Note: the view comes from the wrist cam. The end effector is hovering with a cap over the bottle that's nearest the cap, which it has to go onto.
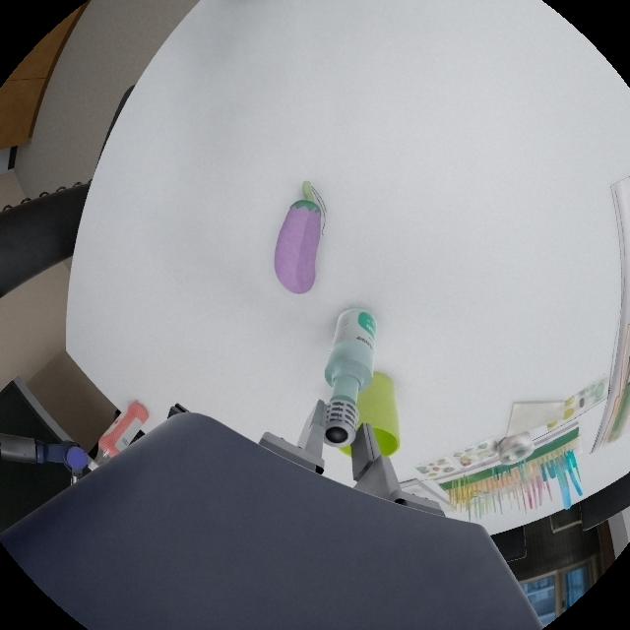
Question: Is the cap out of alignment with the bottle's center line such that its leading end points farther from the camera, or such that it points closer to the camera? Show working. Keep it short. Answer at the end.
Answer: If it were straight, the cap would be seen about 52° from end-on
It's seen about 38° from end-on
Its back end leans 52 - 38 = 14° closer to the camera, so its leading end points farther from the camera
So: Farther
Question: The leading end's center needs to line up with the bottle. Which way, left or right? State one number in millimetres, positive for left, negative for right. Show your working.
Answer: Leading end at (340, 414), bottle at (342, 404)
Gap along the axis ≈ 7.9 mm
Pushed straight on, it lands at (341, 406)
Its miss has a component of 0.3 px left
Scale that way ≈ 1.32 px/mm
Offset = 0.3 / 1.32 = 0.2 mm
So: -0.2
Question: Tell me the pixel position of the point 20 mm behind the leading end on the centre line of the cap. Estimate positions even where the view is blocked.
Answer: (337, 432)
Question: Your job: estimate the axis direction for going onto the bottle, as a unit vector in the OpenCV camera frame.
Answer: [0.22, -0.50, 0.84]
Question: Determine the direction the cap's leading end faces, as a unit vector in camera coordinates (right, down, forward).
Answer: [0.18, -0.28, 0.94]
